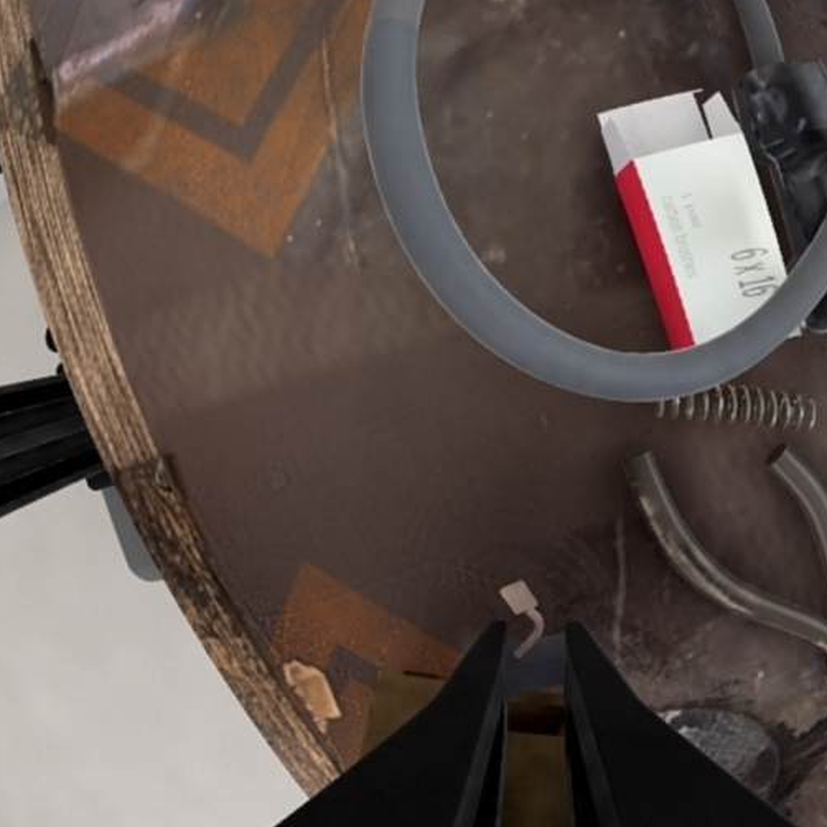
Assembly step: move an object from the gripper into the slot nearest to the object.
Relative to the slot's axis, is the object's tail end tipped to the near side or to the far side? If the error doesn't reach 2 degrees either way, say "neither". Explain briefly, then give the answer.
Leading end at [535, 679]
20 mm back along its center line: [532, 617]
If it were straight, that would be at [554, 612]
The difference has a component of 8.9 px to the near side
At about 4.55 px/mm, that's 8.9 / 4.55 = 2.0 mm
Its tail end leans asin(2.0 / 20) = 6° that way, so its leading end points to the far side
So: near side
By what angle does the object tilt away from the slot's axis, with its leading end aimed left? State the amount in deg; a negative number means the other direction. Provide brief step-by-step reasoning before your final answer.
Leading end at [535, 679]
20 mm back along its center line: [532, 617]
If it were straight, that would be at [554, 612]
The difference has a component of 19.2 px left
At about 6.06 px/mm, that's 19.2 / 6.06 = 3.2 mm
Its tail end leans asin(3.2 / 20) = 9° that way, so its leading end points right
So: -9
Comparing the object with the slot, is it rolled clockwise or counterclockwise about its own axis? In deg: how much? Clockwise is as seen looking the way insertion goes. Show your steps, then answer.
Across its leading end, its midline runs from [503, 685] to [567, 672]
Matched to the slot, that would run from [503, 678] to [568, 679]
So it's rolled about 14° counterclockwise
So: 14 degrees counterclockwise
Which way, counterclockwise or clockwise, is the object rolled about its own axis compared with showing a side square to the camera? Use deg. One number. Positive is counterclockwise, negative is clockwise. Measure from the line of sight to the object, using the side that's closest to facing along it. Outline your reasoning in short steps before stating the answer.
Across its leading end, its midline runs from [503, 685] to [567, 672]
Square to the camera, that would run from [503, 680] to [568, 677]
So it's rolled about 10° counterclockwise
So: 10
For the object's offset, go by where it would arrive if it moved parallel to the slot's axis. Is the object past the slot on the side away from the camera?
No
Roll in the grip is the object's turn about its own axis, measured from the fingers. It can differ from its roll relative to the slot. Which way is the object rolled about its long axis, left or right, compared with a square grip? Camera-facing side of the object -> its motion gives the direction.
right
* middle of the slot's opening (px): [532, 718]
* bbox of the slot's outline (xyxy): [495, 699, 568, 737]
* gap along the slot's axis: 15.2 mm
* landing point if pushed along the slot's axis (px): [524, 718]
